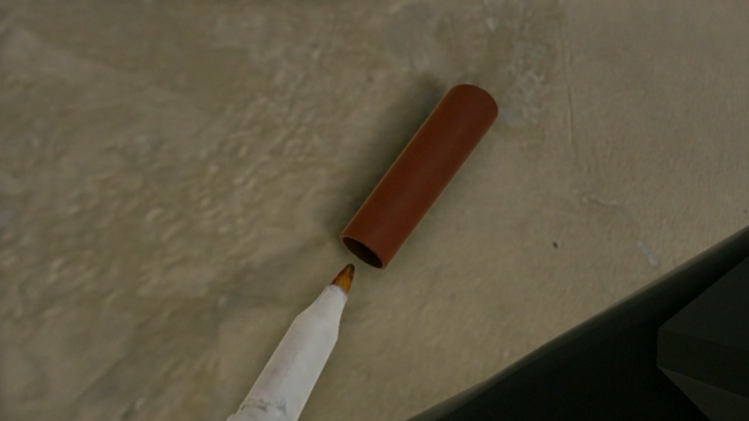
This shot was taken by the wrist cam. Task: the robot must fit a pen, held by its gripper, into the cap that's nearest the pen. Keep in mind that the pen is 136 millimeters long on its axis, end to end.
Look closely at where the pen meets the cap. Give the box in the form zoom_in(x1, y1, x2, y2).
zoom_in(220, 180, 440, 400)
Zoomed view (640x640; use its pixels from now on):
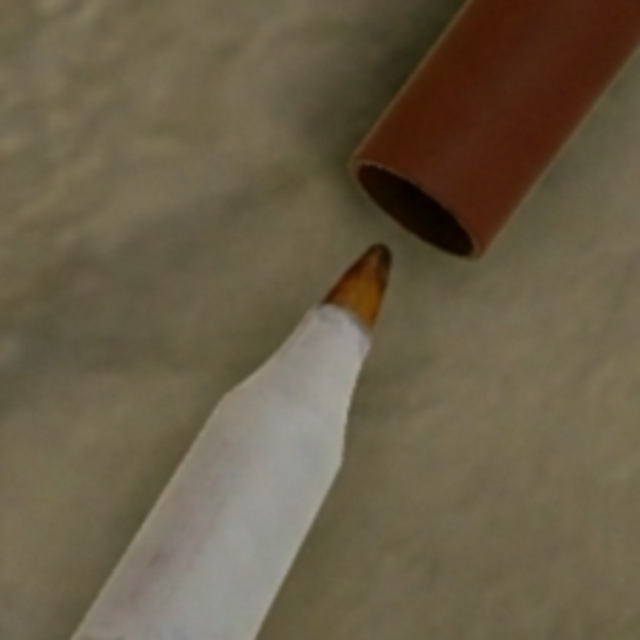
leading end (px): (384, 248)
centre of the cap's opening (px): (415, 210)
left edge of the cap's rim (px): (357, 167)
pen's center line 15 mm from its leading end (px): (285, 423)
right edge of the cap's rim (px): (472, 253)
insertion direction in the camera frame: [0.57, -0.75, 0.34]
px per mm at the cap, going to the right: 15.3
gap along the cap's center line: 0.0037 m
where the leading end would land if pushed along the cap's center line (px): (417, 202)
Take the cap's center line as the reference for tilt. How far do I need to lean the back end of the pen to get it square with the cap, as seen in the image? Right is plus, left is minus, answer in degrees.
-6°
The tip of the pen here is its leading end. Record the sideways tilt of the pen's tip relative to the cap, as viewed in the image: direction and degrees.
Left, 6°
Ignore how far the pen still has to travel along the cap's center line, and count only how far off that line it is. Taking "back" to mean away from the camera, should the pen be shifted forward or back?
back
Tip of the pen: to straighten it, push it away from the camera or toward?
Toward
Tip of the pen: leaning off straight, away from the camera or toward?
Away
